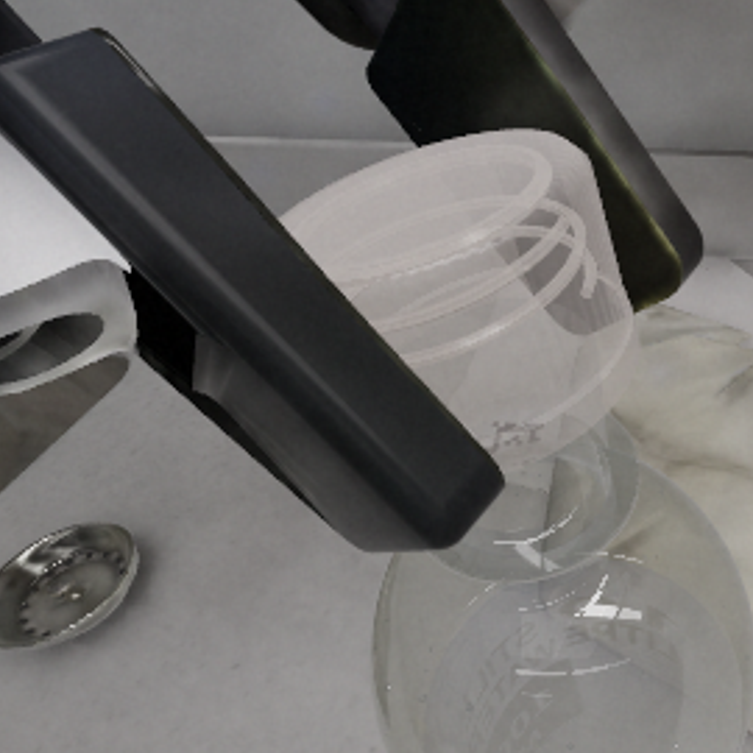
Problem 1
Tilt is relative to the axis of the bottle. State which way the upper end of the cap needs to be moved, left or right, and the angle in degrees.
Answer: Right, 8 degrees

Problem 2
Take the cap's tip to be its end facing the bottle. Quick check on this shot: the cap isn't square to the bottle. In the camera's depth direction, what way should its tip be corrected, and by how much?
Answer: Away from the camera, 7°

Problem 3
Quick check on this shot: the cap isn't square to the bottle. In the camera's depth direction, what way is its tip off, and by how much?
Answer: Toward the camera, 7°

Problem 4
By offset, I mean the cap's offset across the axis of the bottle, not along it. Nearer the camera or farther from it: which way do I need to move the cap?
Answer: Farther from it.

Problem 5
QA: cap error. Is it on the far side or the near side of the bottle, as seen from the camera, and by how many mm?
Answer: Near side, 3.8 mm

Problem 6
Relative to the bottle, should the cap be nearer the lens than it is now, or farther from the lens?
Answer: Farther
